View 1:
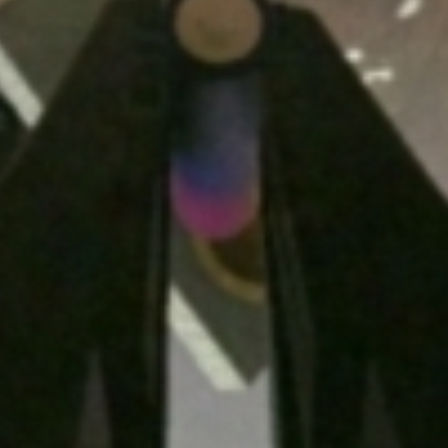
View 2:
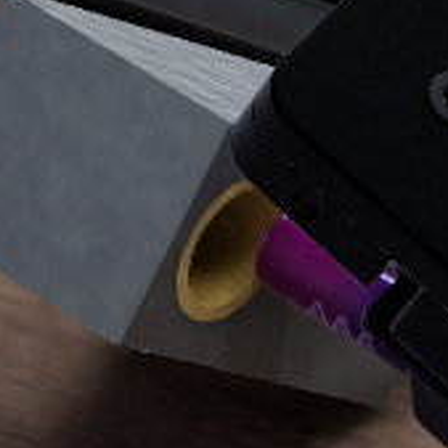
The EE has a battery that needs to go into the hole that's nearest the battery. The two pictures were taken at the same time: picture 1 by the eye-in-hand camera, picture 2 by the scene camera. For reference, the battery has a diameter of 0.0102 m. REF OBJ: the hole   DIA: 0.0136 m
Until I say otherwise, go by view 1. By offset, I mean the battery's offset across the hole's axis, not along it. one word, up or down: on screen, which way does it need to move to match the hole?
down
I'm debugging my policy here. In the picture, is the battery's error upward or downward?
Upward
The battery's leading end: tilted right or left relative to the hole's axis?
Right
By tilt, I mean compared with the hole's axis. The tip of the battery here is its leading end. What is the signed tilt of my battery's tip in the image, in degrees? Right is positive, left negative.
5°
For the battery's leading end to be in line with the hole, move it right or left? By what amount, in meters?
Right, 0.0055 m
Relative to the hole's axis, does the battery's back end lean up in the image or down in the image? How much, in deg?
Up, 9 degrees
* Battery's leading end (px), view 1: (215, 194)
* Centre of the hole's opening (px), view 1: (261, 219)
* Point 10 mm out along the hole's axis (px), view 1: (273, 206)
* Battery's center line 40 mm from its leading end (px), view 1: (218, 39)
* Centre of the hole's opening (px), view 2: (234, 247)
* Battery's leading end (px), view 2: (280, 237)
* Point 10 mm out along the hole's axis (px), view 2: (305, 291)
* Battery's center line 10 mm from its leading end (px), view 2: (358, 286)
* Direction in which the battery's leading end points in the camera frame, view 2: [-0.76, -0.51, 0.40]
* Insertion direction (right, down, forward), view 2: [-0.68, -0.46, 0.57]
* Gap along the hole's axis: 0.0009 m
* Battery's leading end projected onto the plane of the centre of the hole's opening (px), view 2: (274, 233)
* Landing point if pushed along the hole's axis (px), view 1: (214, 195)
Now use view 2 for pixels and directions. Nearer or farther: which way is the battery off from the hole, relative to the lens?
Farther
